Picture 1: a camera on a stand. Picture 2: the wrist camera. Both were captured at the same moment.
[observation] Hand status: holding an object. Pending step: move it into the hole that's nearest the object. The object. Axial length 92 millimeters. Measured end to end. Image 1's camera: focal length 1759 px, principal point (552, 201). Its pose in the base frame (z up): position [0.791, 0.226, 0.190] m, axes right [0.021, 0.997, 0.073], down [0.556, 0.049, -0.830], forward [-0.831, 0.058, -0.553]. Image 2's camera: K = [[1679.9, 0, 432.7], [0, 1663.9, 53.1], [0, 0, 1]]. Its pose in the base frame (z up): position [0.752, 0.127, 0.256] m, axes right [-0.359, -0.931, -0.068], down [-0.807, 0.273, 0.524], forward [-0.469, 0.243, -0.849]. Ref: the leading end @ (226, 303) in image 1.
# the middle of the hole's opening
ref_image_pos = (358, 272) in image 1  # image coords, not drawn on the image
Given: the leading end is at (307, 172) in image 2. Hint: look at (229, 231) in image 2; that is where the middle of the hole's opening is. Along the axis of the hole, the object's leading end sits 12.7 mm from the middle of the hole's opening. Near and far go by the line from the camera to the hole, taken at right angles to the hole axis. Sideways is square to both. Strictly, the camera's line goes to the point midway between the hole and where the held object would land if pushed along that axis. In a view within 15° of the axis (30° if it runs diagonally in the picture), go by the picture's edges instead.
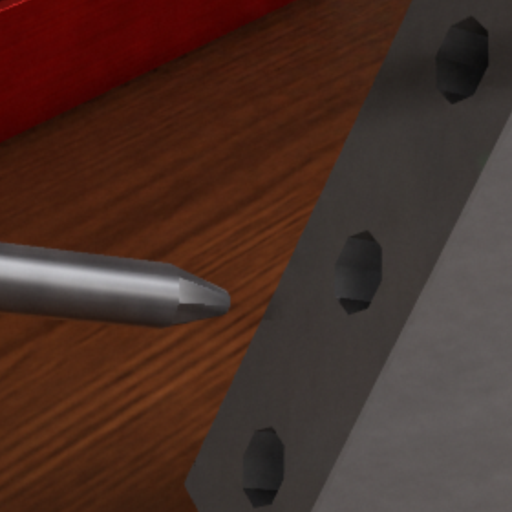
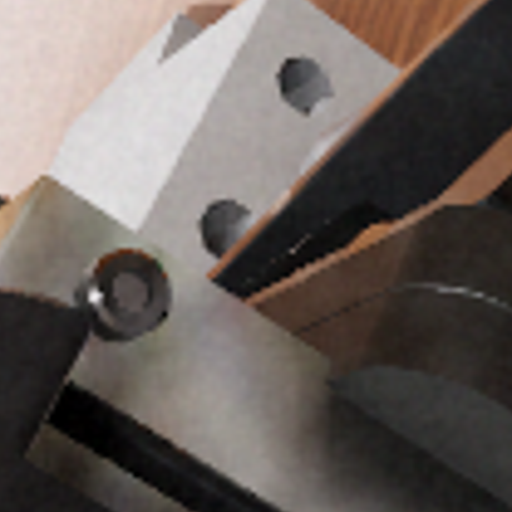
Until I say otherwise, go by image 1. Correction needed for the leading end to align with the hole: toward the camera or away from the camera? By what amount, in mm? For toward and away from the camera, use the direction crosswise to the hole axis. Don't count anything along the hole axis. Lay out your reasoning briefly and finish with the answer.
Image 1: leading end at (226, 303), hole at (358, 272)
Image 2: leading end at (307, 172), hole at (229, 231)
Let g be the gap along the axis, d the offset away from image 1's camera, and s the offset downward in image 1
s ≈ 5.5 mm
In image 1 it looks 13.5 mm out along the axis: 0.83 g + 0.56 d - 0.01 s = 13.5
In image 2 it looks -2.1 mm across the axis (down is positive): 0.51 d - 0.86 s = -2.1
Solving: g = 12.9 mm, d = 5.2 mm
=> 5.2 mm toward
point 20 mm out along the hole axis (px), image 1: (199, 246)
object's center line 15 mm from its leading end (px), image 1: (98, 289)
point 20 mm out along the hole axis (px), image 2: (301, 192)
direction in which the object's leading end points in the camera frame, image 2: [-0.56, 0.36, 0.75]
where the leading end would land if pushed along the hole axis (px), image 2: (261, 197)
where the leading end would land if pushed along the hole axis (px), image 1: (324, 317)
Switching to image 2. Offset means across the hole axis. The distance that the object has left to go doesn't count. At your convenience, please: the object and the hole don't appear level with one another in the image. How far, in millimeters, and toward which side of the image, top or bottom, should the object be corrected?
Toward the bottom, 2.0 mm
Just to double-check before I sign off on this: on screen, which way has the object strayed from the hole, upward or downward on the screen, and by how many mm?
Upward, 2.0 mm
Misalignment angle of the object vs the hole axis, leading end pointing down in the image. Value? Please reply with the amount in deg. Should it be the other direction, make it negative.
1
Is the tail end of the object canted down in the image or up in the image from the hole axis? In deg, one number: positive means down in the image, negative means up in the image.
-1
